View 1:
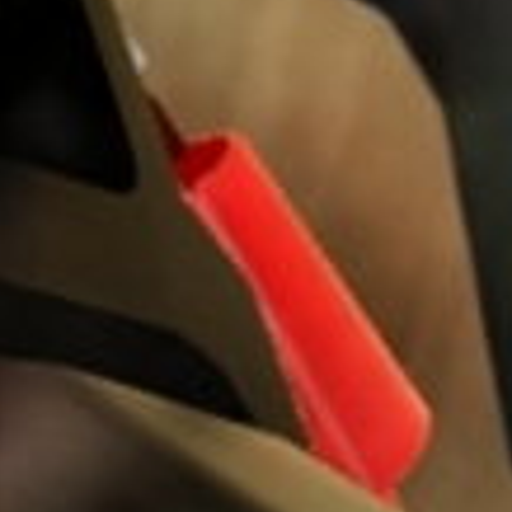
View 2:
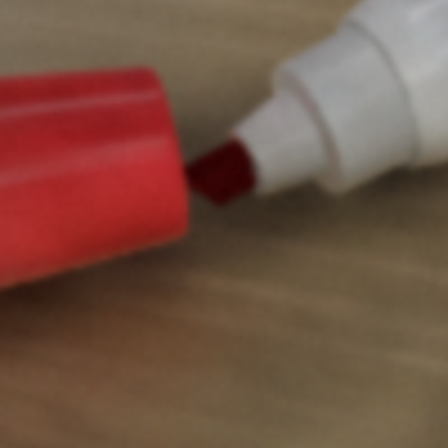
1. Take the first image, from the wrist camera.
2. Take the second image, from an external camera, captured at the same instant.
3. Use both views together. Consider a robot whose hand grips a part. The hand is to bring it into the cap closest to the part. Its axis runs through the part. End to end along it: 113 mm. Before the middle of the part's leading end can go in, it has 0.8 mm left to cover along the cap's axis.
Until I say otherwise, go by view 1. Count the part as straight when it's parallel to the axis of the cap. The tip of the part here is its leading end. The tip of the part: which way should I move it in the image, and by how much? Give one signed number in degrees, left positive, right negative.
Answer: 14°
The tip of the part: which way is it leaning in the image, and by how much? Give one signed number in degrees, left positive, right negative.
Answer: -14°
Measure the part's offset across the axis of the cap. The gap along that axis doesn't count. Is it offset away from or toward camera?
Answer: Away
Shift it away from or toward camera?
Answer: Toward
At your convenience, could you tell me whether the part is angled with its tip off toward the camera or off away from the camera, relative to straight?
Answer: Away
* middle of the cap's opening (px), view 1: [149, 192]
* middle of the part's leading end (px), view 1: [175, 156]
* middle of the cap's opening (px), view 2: [166, 153]
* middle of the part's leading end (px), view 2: [183, 188]
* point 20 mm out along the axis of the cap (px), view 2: [375, 113]
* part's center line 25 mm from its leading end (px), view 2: [415, 67]
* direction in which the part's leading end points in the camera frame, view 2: [-0.85, 0.49, -0.17]
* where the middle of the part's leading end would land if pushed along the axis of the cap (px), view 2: [174, 190]
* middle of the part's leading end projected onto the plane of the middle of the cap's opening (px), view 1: [181, 165]
